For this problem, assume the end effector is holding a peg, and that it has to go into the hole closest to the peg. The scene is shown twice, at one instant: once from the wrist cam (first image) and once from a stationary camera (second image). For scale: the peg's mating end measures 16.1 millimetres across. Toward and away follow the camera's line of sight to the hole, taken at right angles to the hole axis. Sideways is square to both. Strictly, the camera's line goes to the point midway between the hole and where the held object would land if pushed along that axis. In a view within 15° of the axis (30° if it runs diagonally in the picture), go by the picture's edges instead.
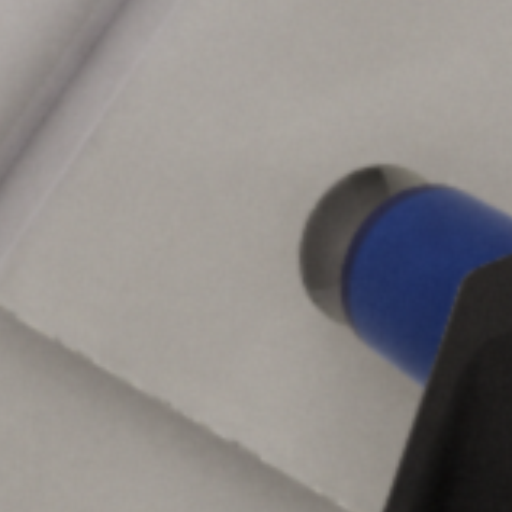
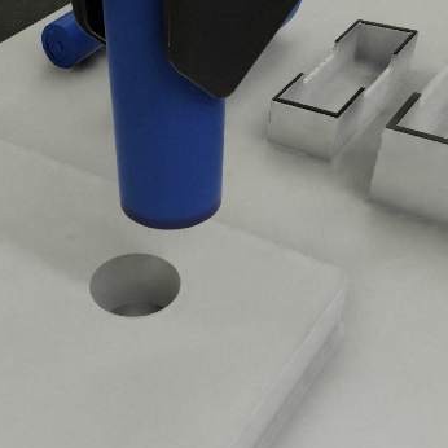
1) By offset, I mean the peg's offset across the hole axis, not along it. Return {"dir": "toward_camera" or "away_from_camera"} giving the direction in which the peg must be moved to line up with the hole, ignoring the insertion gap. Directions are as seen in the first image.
{"dir": "away_from_camera"}
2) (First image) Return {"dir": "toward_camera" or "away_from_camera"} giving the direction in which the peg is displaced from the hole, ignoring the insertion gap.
{"dir": "toward_camera"}
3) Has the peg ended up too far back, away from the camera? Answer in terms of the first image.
No
